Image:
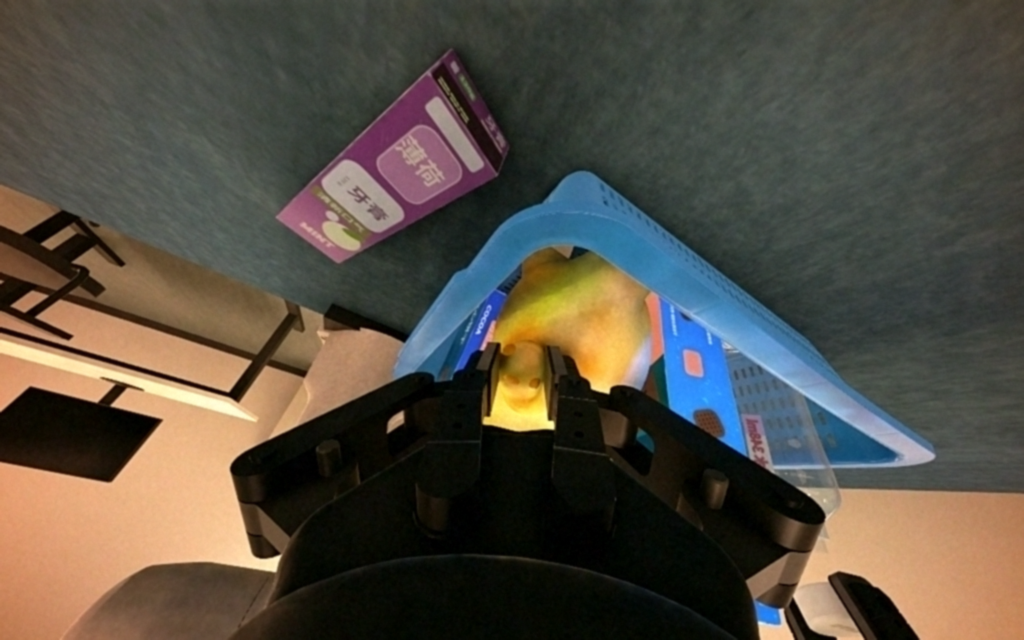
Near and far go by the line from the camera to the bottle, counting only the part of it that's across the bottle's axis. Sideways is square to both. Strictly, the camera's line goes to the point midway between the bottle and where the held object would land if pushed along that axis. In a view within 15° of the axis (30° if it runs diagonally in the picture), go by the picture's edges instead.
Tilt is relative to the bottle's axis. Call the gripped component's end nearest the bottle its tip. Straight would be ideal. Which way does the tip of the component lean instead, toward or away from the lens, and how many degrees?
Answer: Away from the lens, 17°

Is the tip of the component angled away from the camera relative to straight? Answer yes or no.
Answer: yes

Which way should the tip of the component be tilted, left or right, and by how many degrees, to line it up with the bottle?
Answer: Right, 17 degrees

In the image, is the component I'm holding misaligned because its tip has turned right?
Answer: No

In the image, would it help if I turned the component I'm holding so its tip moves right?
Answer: Yes

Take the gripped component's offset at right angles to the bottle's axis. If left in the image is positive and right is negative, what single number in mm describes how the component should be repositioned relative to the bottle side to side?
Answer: +7.5 mm

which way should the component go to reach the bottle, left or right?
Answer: left
